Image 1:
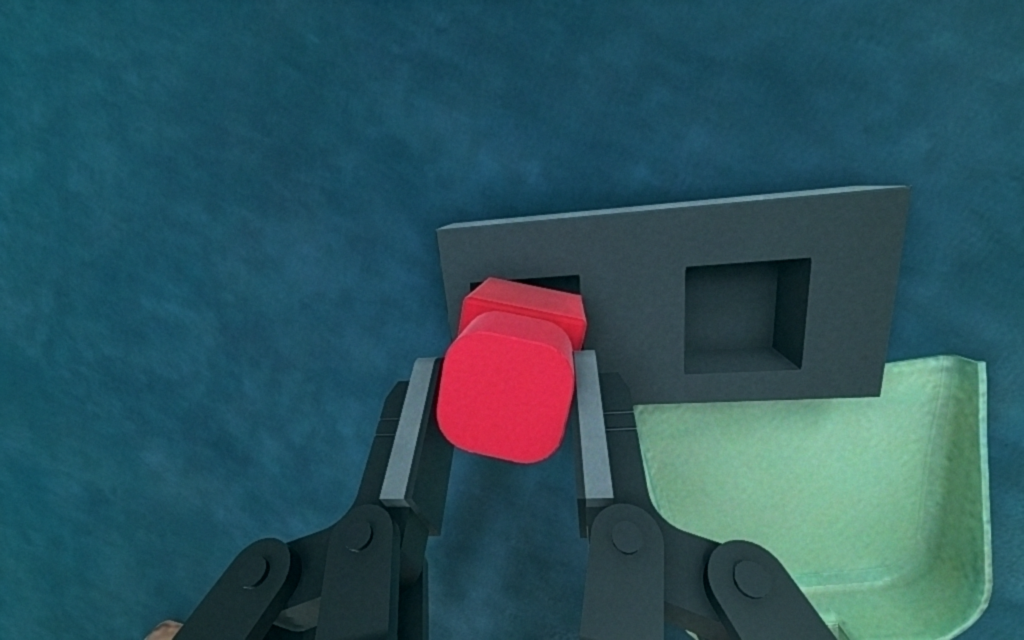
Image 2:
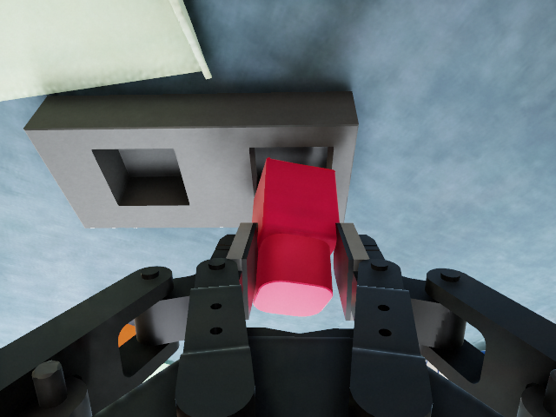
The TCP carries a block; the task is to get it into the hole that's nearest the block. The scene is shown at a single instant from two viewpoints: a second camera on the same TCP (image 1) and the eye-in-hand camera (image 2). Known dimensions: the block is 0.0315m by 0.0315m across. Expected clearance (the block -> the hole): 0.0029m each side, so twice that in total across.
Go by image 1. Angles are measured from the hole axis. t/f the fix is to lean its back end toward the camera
false
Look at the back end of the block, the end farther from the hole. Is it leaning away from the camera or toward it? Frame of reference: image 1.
Toward it
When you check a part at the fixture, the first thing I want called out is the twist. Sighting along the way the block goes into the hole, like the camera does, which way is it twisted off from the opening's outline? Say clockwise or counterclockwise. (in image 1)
clockwise
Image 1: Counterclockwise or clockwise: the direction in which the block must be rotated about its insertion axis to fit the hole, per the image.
counterclockwise
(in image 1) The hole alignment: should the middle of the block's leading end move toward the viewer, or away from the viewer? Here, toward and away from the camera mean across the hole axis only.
away
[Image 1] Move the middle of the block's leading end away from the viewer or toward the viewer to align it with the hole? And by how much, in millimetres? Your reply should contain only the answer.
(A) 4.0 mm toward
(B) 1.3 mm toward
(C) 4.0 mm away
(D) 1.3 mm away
D
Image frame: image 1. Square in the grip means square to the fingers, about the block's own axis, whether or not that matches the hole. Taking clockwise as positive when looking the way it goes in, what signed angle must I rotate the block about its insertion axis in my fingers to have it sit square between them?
-15°
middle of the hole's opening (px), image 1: (528, 331)
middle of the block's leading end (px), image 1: (525, 331)
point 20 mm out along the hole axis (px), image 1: (523, 352)
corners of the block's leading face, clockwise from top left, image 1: (487, 276), (581, 295), (562, 383), (473, 364)
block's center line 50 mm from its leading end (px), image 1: (507, 386)
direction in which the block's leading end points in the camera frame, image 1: [0.11, -0.23, 0.97]
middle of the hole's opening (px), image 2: (291, 178)
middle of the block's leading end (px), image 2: (292, 186)
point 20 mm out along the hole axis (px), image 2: (291, 209)
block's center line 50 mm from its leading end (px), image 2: (292, 281)
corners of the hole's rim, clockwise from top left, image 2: (248, 147), (334, 146), (328, 204), (254, 205)
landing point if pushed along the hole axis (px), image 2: (292, 180)
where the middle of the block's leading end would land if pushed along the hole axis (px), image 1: (526, 327)
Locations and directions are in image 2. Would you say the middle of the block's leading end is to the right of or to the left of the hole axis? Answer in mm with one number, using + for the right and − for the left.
0.5
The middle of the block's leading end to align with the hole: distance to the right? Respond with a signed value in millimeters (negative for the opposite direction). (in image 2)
-0.5
